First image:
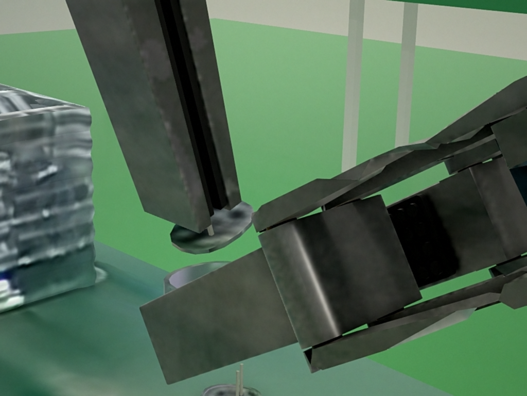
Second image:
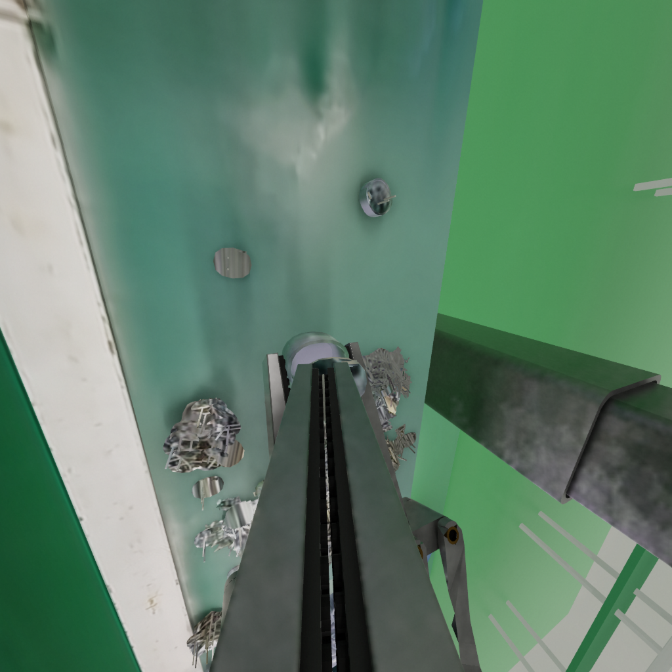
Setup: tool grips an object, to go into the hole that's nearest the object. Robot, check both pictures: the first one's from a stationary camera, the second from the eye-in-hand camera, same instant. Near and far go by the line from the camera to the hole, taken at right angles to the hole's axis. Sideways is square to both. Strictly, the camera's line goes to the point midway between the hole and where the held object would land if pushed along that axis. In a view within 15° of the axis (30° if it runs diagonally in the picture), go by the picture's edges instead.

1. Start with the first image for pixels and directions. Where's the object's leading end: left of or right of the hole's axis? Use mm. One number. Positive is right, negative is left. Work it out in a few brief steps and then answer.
Leading end at (213, 227), hole at (213, 278)
Gap along the axis ≈ 14.6 mm
Pushed straight in, it lands at (212, 278)
Its miss has a component of 0.4 px left
Scale that way ≈ 3.67 px/mm
Offset = 0.4 / 3.67 = 0.1 mm
Answer: -0.1
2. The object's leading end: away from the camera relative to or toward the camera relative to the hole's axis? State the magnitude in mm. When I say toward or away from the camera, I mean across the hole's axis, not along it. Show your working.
The first image: leading end at (213, 227), hole at (213, 278)
The second image: leading end at (333, 381), hole at (319, 366)
Let g be the gap along the axis, d the offset away from the first image's camera, and s the offset to the right in the first image
s ≈ -0.1 mm
In the first image it looks 13.6 mm out along the axis: 0.93 g + 0.37 d = 13.6
In the second image it looks 0.1 mm across the axis (right is positive): 0.98 d + 0.2 s = 0.1
Solving: g = 14.6 mm, d = 0.1 mm
Answer: away, 0.1 mm
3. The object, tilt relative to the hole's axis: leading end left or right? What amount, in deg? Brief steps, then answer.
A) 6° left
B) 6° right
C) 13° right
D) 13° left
Leading end at (213, 227)
10 mm back along its center line: (204, 196)
If it were straight, that would be at (213, 191)
The difference has a component of 8.6 px left
At about 3.8 px/mm, that's 8.6 / 3.8 = 2.3 mm
Its rear end leans asin(2.3 / 10) = 13° that way, so its leading end points right
Answer: C
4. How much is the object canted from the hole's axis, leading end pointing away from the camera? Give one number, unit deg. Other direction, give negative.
15
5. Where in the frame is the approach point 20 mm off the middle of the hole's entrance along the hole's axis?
(213, 208)
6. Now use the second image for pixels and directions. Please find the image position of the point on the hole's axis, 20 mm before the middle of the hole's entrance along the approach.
(339, 389)
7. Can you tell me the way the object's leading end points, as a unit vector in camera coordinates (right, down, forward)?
[-0.07, -0.35, 0.94]
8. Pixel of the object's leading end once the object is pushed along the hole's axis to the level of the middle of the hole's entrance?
(319, 366)
